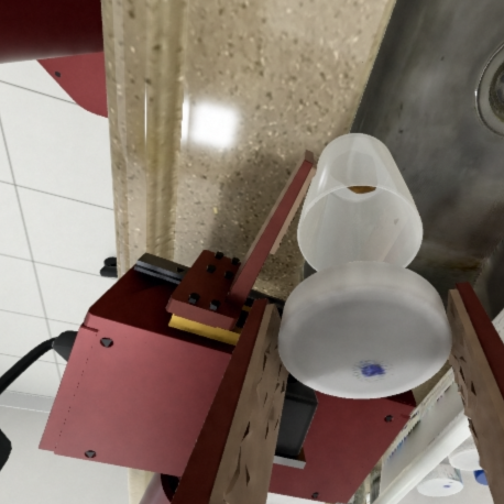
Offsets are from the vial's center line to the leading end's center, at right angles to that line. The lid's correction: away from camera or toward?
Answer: Toward the camera.
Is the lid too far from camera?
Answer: Yes
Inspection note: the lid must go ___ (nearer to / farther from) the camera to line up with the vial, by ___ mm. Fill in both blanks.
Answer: Nearer to, 11.5 mm
